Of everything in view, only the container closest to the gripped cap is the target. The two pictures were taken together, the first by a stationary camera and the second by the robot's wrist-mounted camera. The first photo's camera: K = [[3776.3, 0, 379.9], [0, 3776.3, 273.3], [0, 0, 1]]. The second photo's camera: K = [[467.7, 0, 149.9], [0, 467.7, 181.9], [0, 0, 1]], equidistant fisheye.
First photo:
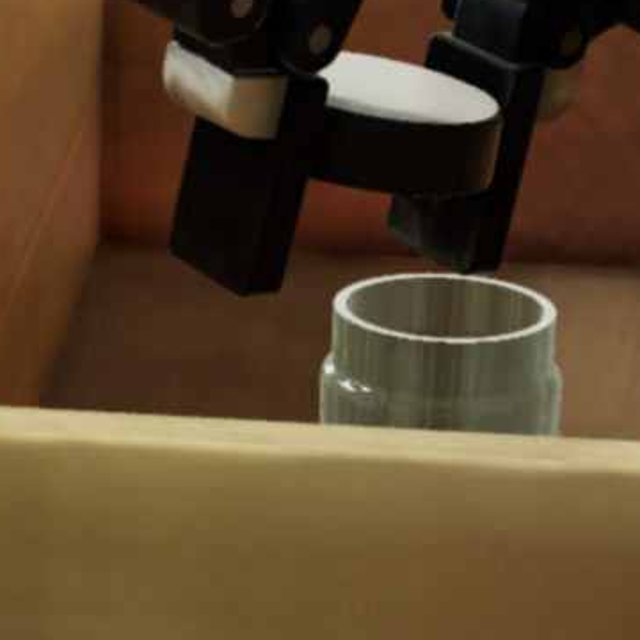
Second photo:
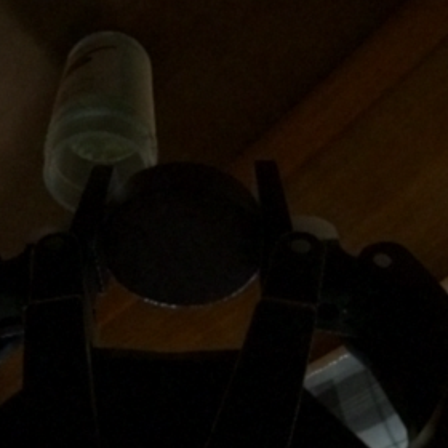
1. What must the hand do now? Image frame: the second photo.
Tilt the gripped cap's back end 8° to the right and 4° away from the viewer, pivoting on its leading end. Move the gripped cap 26 mm to the left and 8 mm away from the viewer. Then slide it straight on.

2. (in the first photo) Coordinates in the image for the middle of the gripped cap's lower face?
(359, 155)

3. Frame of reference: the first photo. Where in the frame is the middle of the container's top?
(444, 306)

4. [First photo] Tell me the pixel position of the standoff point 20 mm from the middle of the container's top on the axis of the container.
(449, 195)

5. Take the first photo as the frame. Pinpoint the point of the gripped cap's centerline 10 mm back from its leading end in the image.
(370, 97)

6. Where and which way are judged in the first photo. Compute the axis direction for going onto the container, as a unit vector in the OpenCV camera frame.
[-0.04, 0.95, 0.30]

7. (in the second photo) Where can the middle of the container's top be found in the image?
(98, 177)

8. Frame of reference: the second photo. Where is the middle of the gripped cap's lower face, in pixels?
(183, 226)

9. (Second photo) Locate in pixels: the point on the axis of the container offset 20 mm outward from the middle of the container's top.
(96, 218)

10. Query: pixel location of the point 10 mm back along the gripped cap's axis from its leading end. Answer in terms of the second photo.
(181, 250)

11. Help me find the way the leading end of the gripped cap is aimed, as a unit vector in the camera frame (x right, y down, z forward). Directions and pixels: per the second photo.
[0.09, -0.58, 0.81]

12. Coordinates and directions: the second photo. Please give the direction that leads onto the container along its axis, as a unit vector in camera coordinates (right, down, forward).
[-0.04, -0.64, 0.77]

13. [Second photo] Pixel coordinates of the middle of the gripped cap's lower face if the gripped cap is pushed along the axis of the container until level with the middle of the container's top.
(174, 157)

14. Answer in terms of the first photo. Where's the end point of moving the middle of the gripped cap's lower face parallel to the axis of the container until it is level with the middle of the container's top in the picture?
(352, 344)
